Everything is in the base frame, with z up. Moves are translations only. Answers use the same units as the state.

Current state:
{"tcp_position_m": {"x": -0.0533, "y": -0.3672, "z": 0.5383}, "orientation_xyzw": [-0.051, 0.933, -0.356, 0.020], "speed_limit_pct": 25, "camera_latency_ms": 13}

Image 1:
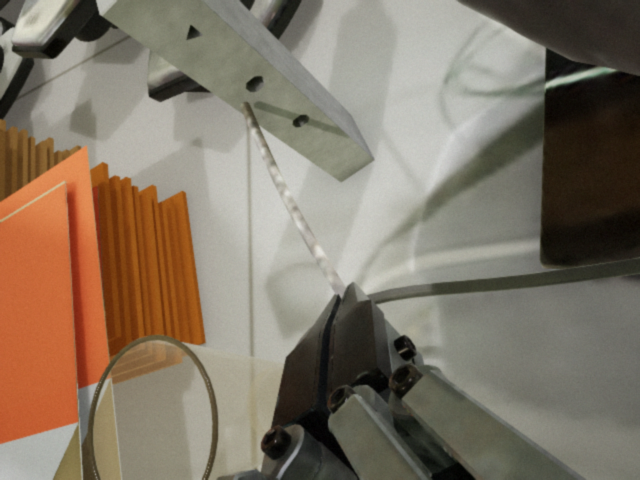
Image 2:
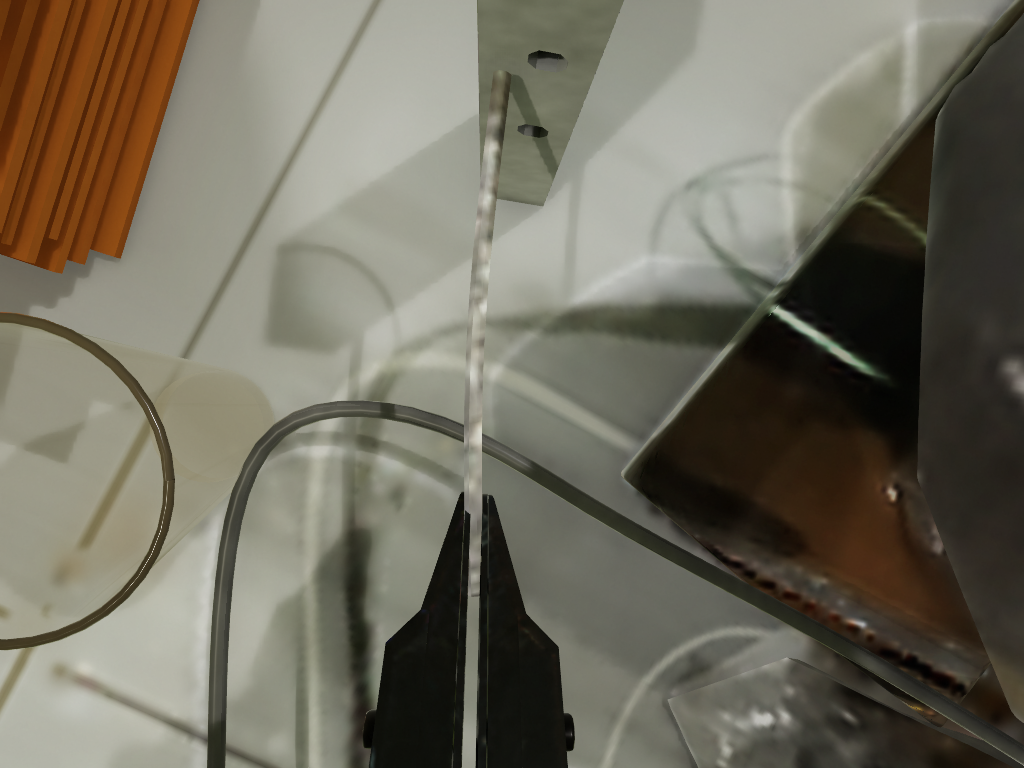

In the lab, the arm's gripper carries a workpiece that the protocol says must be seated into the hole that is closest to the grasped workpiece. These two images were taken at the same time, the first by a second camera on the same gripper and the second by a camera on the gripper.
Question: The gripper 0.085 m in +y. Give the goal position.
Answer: {"x": -0.0533, "y": -0.2822, "z": 0.5383}
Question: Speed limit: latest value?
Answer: 25%
